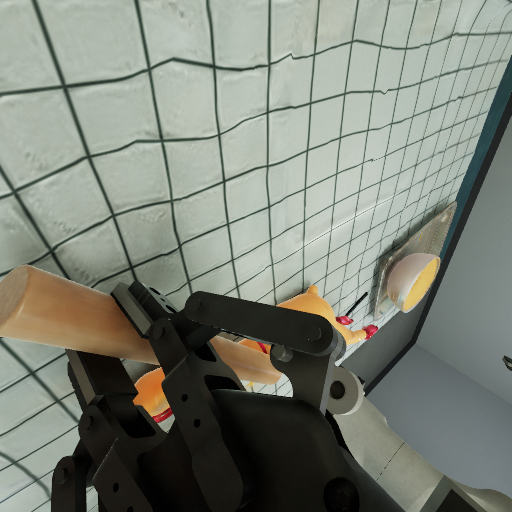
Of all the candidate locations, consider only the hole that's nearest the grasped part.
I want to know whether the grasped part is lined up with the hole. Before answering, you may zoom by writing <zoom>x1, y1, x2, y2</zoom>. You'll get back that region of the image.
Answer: <zoom>180, 280, 370, 470</zoom>
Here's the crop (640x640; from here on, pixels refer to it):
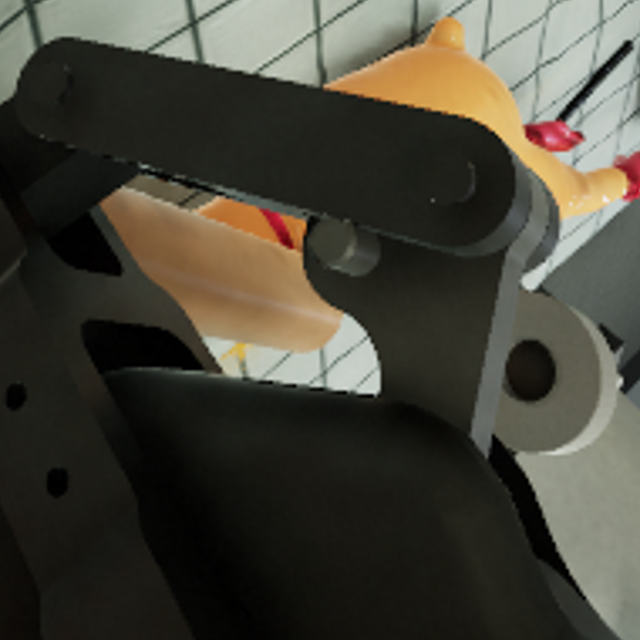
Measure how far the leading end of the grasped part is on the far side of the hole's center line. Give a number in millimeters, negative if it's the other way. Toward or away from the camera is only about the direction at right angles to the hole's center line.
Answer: -2.1
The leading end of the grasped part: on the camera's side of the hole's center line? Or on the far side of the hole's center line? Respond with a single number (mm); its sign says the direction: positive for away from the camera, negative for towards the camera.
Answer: -2.1
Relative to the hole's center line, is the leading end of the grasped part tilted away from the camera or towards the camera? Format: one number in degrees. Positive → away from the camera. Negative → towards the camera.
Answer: 3
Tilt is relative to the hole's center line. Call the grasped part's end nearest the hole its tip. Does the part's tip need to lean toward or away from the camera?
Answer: It needs to lean toward the camera.
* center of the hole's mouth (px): [524, 368]
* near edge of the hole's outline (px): [555, 376]
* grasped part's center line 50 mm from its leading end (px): [225, 282]
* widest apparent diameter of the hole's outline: 68 px
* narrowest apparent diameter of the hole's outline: 59 px
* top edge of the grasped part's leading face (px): [314, 258]
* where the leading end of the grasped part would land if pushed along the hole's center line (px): [529, 366]
